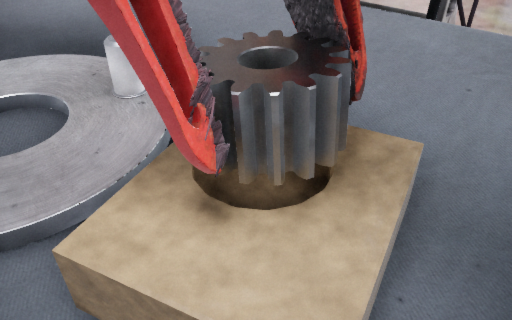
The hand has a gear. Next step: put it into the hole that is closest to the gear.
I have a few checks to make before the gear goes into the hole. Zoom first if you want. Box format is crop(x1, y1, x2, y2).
crop(100, 0, 400, 300)
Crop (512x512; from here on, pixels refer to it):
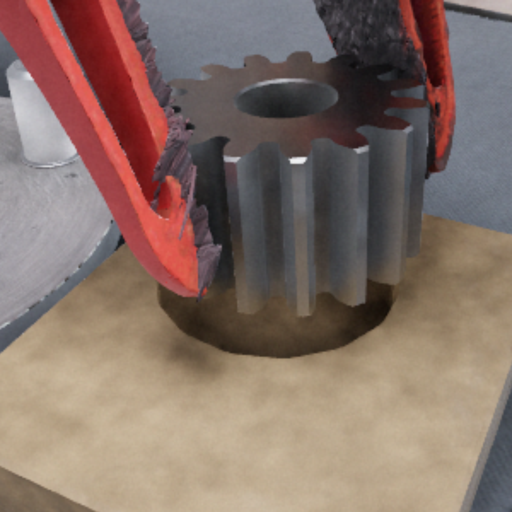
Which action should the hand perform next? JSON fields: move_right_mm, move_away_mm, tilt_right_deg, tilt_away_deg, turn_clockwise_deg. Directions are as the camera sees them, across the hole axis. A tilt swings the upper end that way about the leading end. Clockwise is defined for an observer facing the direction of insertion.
{"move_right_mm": -2.6, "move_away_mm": 3.8, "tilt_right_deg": 3, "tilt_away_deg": -3, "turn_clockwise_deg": 0}
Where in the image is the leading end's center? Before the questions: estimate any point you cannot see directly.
(291,241)
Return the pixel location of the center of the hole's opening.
(277,273)
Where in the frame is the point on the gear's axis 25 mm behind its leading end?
(285,99)
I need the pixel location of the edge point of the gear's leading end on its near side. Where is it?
(292,318)
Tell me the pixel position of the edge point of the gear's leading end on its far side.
(291,182)
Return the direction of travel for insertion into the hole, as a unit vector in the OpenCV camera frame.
[0.01, 0.79, 0.61]
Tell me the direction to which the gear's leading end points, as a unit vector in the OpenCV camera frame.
[0.06, 0.82, 0.56]
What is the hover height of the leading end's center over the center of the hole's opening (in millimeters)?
10 mm
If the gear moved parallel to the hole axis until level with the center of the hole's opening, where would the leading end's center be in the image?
(291,286)
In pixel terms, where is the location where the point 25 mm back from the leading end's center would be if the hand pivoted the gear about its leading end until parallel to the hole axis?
(293,102)
